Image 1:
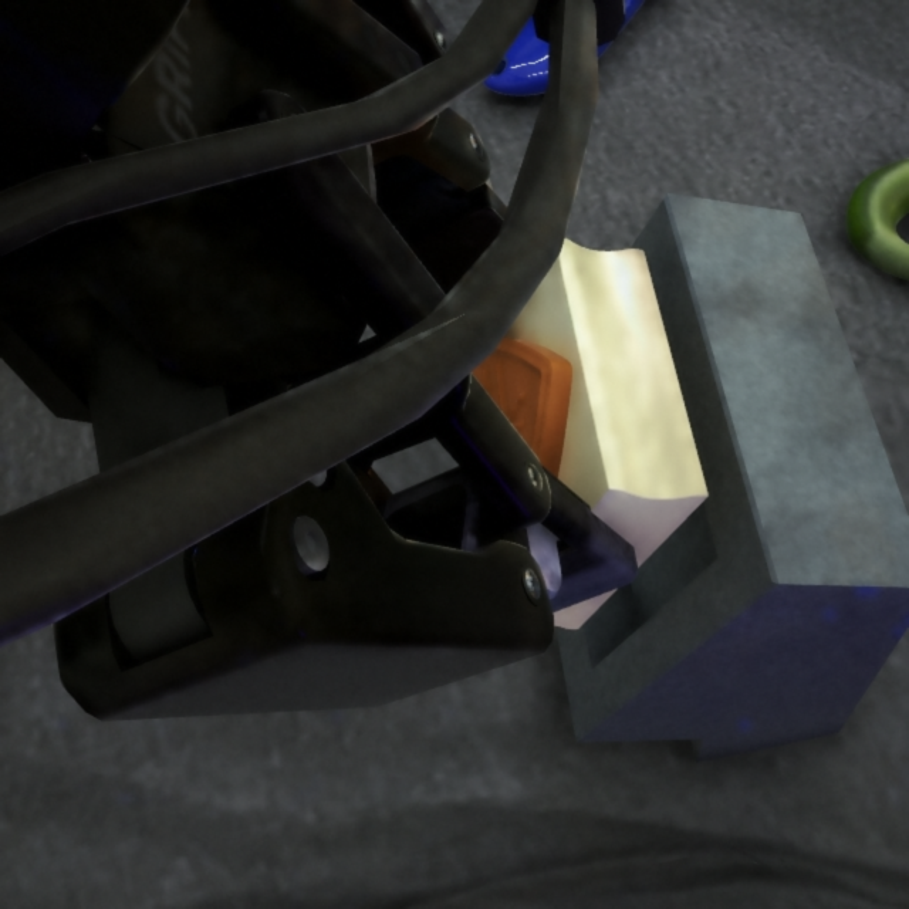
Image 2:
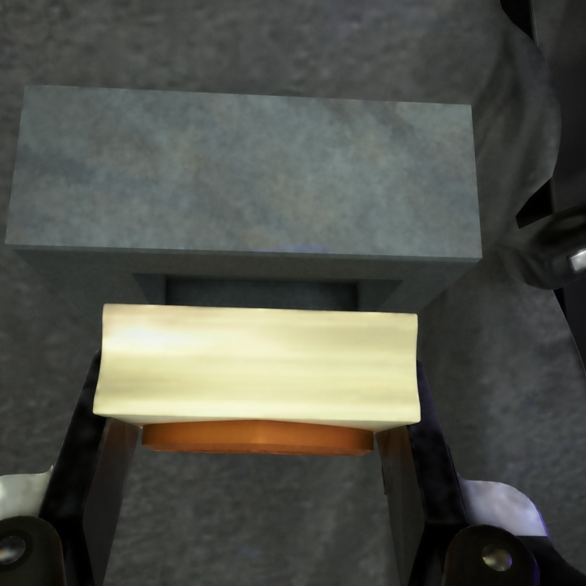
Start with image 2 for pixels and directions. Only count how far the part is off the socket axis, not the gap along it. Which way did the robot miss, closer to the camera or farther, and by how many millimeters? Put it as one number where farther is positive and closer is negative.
-16.7 mm

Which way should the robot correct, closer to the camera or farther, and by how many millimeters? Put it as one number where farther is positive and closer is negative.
+16.7 mm

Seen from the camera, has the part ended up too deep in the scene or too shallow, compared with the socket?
Too shallow

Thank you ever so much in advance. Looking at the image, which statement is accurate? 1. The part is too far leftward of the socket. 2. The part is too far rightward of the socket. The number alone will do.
1

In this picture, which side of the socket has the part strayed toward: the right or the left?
It has strayed toward the left.
